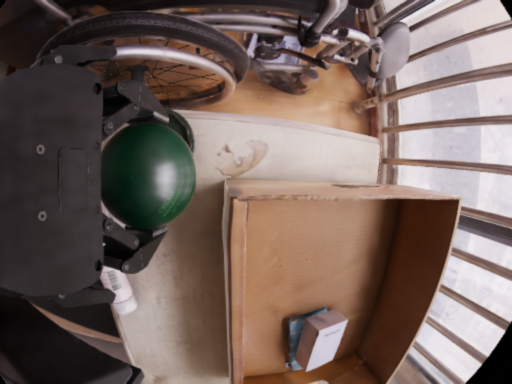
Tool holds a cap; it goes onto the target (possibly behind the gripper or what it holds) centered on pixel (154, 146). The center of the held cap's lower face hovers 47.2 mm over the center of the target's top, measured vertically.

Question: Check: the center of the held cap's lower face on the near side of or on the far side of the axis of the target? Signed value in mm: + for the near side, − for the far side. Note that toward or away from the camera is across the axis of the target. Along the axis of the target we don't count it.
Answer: +7.2
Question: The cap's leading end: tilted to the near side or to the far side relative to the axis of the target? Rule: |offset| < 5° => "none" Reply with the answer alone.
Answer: none
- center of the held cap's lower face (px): (145, 175)
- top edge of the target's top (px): (156, 109)
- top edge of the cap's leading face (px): (147, 123)
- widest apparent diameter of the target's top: 75 px
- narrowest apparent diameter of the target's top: 68 px
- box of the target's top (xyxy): [121, 109, 190, 183]
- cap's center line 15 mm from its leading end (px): (138, 176)
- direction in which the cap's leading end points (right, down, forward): [-0.22, -0.10, 0.97]
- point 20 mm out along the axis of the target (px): (147, 144)
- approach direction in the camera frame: [-0.18, -0.15, 0.97]
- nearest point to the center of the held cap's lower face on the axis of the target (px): (136, 142)
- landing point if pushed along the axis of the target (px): (161, 171)
